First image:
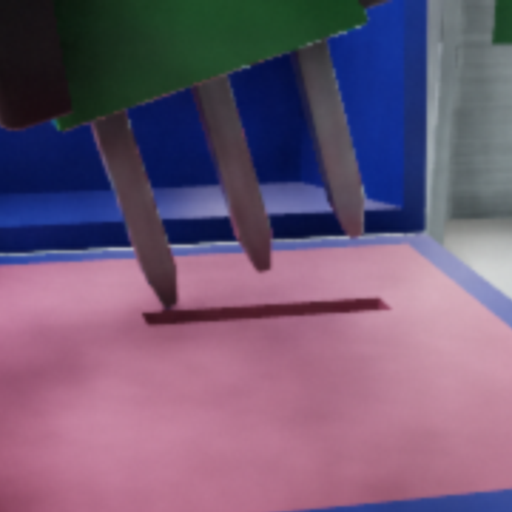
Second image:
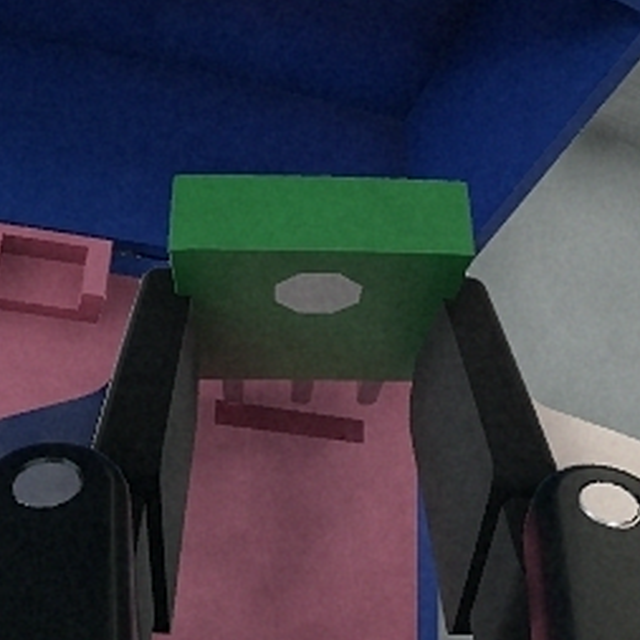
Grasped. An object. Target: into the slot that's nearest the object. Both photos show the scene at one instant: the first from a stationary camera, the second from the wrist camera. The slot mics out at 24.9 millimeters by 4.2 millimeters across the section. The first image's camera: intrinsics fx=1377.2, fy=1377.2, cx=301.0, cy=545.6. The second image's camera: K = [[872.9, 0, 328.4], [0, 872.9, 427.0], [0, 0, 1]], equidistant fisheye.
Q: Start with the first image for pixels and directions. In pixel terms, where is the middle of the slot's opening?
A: [268, 311]
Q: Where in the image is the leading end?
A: [264, 270]
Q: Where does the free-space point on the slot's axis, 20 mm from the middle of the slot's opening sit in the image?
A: [271, 103]
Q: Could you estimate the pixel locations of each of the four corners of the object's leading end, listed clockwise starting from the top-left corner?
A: [160, 306], [360, 231], [366, 235], [165, 311]
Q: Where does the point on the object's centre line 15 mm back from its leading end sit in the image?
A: [221, 123]
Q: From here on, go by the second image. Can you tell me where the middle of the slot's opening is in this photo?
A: [291, 422]
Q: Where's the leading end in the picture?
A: [299, 402]
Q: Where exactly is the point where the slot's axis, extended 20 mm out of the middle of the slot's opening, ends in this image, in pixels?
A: [338, 379]
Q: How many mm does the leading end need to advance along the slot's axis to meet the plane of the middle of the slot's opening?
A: 3.5 mm
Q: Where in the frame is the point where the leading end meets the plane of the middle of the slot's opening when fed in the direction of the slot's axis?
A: [292, 408]
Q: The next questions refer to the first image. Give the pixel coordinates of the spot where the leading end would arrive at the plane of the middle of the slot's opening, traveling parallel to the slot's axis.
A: [263, 304]
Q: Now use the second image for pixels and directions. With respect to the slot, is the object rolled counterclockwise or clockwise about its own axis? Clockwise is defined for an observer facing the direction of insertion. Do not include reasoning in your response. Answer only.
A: counterclockwise
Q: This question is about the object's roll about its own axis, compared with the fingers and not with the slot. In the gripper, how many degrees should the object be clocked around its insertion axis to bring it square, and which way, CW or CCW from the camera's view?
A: 2° CW
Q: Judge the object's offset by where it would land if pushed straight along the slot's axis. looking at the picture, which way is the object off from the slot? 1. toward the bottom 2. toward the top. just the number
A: 2
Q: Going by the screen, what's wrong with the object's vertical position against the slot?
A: It's high
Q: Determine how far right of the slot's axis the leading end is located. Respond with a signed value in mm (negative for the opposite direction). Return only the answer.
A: 0.1
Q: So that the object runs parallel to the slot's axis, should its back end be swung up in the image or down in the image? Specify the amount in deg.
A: 1° down
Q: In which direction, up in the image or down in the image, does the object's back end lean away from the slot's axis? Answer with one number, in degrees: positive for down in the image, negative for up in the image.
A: -1
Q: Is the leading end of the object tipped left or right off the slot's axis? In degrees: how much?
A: 17° right
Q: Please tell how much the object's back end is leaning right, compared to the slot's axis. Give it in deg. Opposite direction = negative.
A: -17
